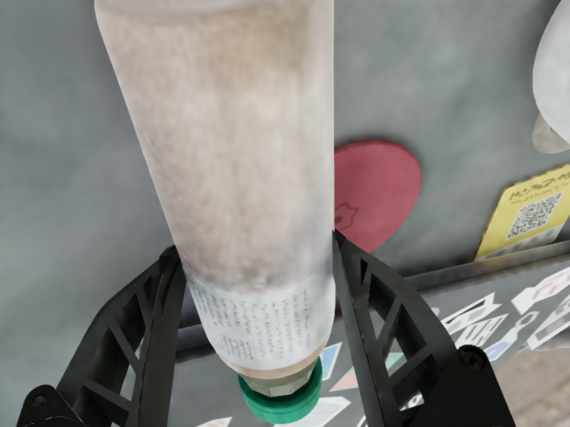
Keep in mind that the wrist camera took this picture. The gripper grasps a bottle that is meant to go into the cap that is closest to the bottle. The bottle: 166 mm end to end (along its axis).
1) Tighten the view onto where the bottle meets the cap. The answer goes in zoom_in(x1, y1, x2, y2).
zoom_in(40, 87, 380, 427)
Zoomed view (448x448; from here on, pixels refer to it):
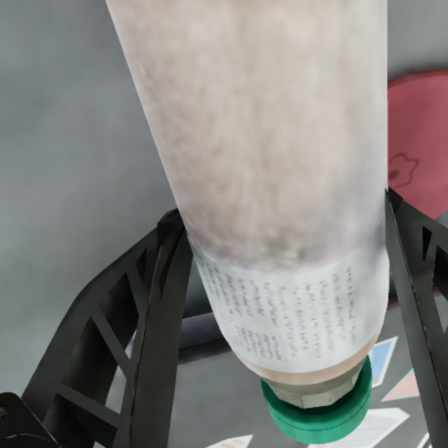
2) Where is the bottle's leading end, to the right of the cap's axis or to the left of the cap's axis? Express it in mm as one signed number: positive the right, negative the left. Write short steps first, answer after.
Leading end at (312, 360), cap at (315, 370)
Gap along the axis ≈ 11.4 mm
Pushed straight in, it lands at (315, 377)
Its miss has a component of 1.8 px to the left
Scale that way ≈ 2.77 px/mm
Offset = 1.8 / 2.77 = 0.6 mm
Answer: -0.6
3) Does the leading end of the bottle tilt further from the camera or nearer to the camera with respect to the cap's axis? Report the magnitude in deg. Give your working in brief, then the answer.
Leading end at (312, 360)
50 mm back along its center line: (297, 273)
If it were straight, that would be at (297, 266)
The difference has a component of 6.3 px nearer to the camera
At about 2.6 px/mm, that's 6.3 / 2.6 = 2.4 mm
Its back end leans asin(2.4 / 50) = 3° that way, so its leading end points further from the camera
Answer: 3° further
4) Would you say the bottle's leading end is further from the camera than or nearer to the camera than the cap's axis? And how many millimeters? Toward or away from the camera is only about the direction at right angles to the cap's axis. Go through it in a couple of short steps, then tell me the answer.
Leading end at (312, 360), cap at (315, 370)
Gap along the axis ≈ 11.4 mm
Pushed straight in, it lands at (315, 377)
Its miss has a component of 7.0 px nearer to the camera
Scale that way ≈ 2.47 px/mm
Offset = 7.0 / 2.47 = 2.8 mm
Answer: 2.8 mm nearer
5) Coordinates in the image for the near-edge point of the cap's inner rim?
(322, 414)
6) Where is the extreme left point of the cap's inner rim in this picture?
(269, 378)
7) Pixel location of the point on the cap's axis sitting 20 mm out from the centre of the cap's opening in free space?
(310, 338)
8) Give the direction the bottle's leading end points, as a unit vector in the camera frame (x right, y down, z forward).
[0.08, 0.72, 0.69]
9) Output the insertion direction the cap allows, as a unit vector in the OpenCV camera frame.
[0.08, 0.76, 0.65]
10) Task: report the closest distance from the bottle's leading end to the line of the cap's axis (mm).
2.9
